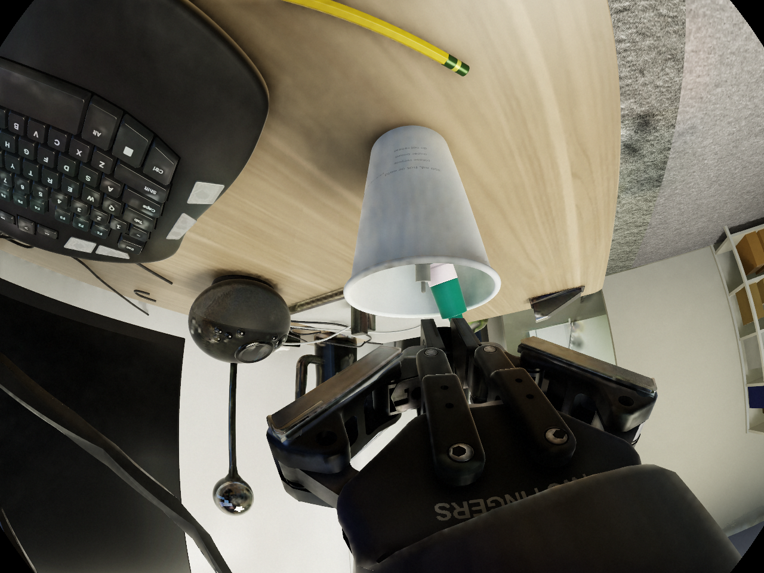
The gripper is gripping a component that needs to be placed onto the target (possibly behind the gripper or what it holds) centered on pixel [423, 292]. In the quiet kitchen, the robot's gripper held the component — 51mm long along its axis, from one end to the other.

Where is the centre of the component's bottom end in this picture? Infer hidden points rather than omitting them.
[441, 329]

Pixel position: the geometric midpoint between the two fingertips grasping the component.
[441, 334]

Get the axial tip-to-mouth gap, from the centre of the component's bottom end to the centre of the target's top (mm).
23.0 mm

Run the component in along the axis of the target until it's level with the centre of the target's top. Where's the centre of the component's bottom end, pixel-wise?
[437, 289]

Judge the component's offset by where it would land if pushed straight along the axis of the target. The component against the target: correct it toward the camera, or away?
away

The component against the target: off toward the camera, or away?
toward the camera

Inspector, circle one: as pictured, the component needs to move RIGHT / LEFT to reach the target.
Left

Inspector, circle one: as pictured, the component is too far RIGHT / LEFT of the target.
Right
